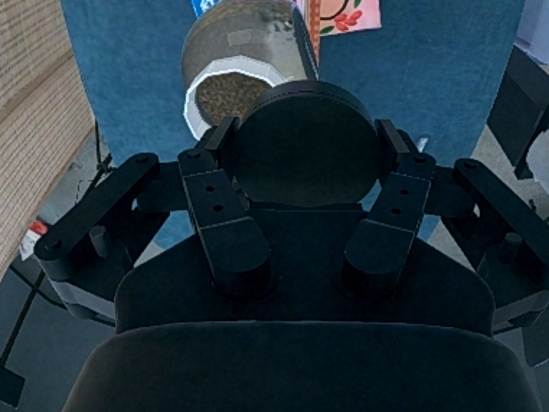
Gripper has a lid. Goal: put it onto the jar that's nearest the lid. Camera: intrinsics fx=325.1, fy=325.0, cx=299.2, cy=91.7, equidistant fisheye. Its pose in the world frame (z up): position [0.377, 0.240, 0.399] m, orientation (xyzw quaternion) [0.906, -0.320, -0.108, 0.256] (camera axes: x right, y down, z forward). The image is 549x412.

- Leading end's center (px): [306, 144]
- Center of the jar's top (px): [237, 119]
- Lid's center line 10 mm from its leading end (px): [306, 156]
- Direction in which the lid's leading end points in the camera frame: [0.03, -0.40, 0.92]
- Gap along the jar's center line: 14.6 mm
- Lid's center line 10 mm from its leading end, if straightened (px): [306, 159]
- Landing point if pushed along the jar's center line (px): [307, 125]
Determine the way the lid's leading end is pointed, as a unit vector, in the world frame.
[-0.10, -0.11, -0.99]
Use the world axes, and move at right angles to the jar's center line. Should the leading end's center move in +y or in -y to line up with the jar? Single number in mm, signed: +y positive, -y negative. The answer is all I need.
24.0
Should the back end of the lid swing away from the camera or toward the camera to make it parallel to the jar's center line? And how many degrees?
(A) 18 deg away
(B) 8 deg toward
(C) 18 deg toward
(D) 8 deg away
D
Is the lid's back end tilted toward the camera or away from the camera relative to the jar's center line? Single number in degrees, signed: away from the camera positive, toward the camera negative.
-8
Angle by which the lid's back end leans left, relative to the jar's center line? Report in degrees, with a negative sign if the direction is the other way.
1
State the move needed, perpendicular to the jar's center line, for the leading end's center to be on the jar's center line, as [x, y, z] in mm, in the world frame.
[-25.5, 24.0, 0.0]
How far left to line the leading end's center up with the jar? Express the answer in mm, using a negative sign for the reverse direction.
34.8
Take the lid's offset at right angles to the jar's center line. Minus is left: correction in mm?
-34.8 mm
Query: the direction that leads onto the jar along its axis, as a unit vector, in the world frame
[0.00, 0.00, -1.00]
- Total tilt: 9 deg
